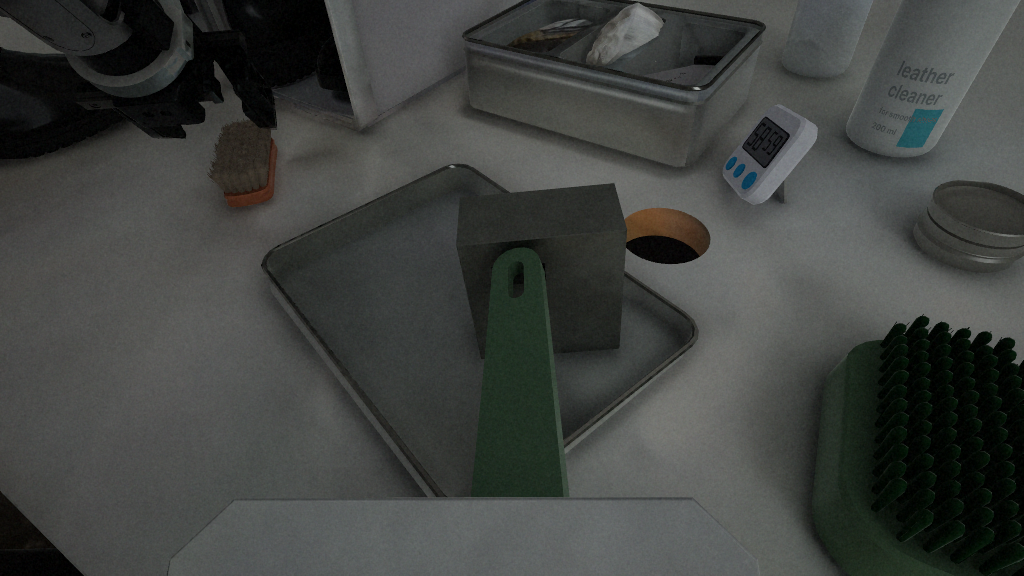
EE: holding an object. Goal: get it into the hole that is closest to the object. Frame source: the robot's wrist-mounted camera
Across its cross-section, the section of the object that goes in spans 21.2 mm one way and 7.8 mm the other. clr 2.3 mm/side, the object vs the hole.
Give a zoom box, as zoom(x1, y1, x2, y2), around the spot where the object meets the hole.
zoom(390, 200, 650, 460)
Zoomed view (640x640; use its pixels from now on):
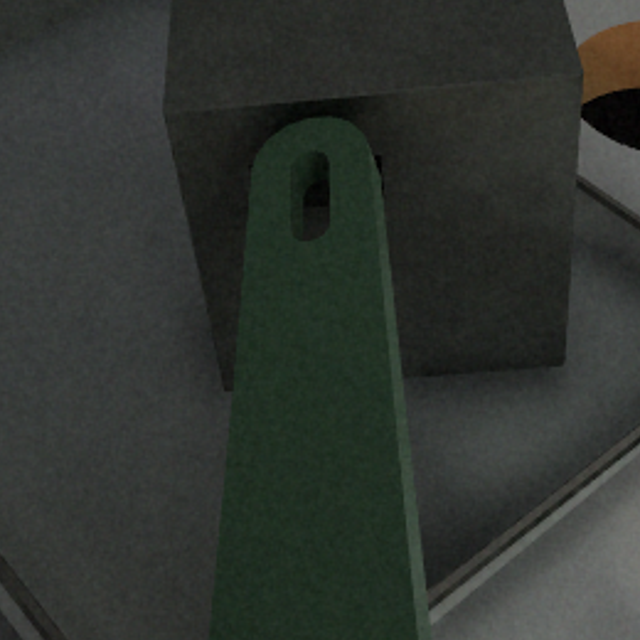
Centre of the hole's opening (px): x=314, y=184
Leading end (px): x=315, y=132
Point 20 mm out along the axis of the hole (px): x=317, y=261
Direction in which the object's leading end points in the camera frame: [0.00, -0.76, 0.65]
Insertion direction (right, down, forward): [-0.02, -0.70, 0.71]
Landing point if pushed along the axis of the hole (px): x=315, y=124
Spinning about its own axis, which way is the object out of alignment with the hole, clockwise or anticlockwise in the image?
It's out anticlockwise.
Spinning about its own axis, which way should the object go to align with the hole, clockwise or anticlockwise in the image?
It should go clockwise.
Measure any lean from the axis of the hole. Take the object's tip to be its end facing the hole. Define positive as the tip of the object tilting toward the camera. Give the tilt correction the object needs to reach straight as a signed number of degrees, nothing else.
-5
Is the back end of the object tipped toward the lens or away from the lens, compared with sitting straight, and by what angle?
Away from the lens, 5°
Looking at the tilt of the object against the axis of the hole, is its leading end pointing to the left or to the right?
Right
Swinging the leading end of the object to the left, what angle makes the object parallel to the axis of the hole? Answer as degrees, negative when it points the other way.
2
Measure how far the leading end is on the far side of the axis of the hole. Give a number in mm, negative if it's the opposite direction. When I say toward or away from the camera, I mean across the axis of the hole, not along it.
-14.7
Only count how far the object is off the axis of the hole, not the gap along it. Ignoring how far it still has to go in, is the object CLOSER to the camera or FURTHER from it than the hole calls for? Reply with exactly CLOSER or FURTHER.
CLOSER
